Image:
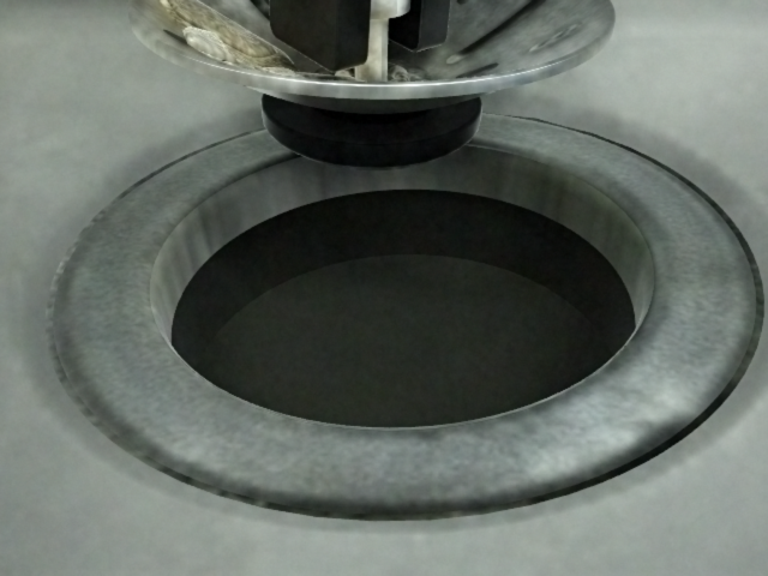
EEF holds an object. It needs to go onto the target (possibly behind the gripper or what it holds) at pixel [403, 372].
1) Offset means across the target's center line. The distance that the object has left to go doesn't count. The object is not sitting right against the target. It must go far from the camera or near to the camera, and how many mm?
Near to the camera, by 26.4 mm.
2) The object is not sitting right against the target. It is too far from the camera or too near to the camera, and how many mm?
Too far from the camera, by 26.4 mm.
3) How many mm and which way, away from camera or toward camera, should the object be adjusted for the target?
26.4 mm toward the camera.
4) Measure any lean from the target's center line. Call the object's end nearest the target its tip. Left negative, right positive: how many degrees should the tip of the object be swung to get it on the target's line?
4°
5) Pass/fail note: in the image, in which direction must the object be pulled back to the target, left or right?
Right
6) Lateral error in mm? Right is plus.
-4.0 mm
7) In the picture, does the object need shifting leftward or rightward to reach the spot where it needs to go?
It needs shifting rightward.
